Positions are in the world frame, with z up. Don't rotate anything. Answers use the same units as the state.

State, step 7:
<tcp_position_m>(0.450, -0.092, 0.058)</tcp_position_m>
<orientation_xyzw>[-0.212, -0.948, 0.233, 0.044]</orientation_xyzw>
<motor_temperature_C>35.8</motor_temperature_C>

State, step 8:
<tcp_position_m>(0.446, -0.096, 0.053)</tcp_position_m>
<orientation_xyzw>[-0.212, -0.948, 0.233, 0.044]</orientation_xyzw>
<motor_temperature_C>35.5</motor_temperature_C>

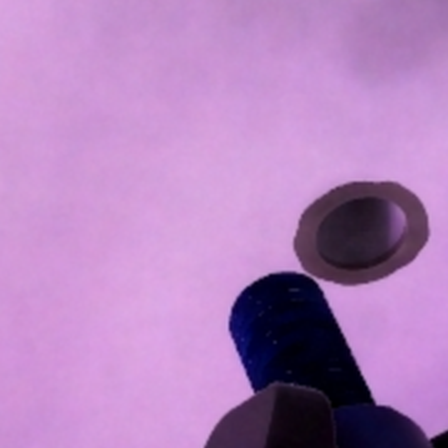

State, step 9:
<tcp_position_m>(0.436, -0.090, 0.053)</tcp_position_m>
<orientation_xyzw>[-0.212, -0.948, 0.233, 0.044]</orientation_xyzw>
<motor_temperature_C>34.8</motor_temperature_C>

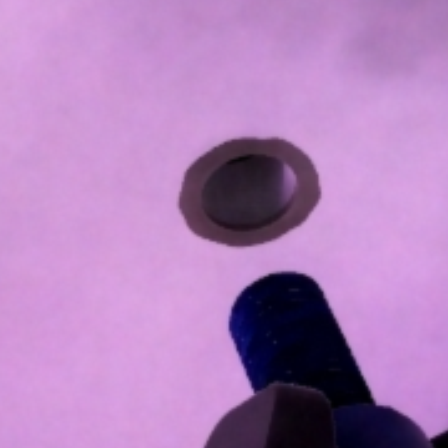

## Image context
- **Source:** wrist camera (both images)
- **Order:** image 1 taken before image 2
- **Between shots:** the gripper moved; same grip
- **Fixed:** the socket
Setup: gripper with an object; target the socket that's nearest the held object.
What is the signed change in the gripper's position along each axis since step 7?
(-0.014, 0.002, -0.005)

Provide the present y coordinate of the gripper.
-0.090 m

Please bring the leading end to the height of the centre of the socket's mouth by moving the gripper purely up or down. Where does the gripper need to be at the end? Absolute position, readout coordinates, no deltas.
(0.436, -0.090, 0.034)

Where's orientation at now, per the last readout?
[-0.212, -0.948, 0.233, 0.044]

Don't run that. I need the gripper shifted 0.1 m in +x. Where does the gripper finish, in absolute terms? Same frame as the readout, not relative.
(0.536, -0.090, 0.053)
